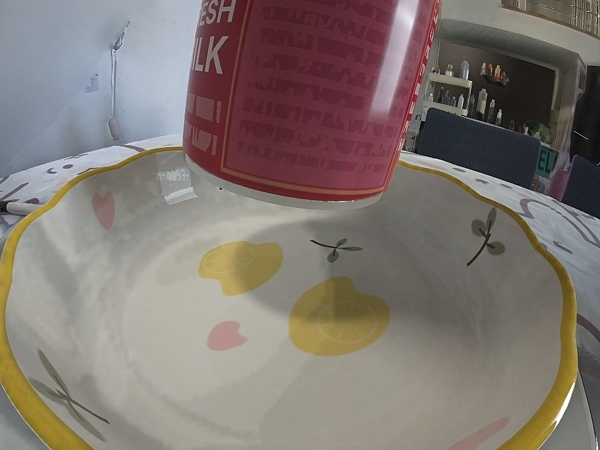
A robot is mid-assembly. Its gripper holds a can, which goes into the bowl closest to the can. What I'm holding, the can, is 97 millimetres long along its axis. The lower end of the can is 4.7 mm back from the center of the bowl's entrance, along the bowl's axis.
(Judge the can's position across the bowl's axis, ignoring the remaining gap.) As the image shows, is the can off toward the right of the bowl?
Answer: No

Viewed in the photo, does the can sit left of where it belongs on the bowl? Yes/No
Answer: Yes

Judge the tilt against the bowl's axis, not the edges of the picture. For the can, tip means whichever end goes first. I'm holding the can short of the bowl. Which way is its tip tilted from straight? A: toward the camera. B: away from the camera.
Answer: B

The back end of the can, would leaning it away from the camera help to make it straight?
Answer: Yes

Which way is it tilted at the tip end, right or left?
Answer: left

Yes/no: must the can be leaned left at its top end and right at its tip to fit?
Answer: yes

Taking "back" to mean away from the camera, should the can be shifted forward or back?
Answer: forward

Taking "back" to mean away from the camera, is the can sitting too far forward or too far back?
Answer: too far back

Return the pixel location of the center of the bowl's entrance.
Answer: (293, 193)

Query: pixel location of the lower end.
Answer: (286, 162)

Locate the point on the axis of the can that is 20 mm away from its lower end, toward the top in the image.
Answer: (299, 99)

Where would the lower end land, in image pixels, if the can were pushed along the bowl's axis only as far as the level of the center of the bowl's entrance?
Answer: (285, 176)

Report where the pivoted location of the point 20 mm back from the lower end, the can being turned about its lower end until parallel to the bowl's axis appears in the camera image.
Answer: (291, 98)
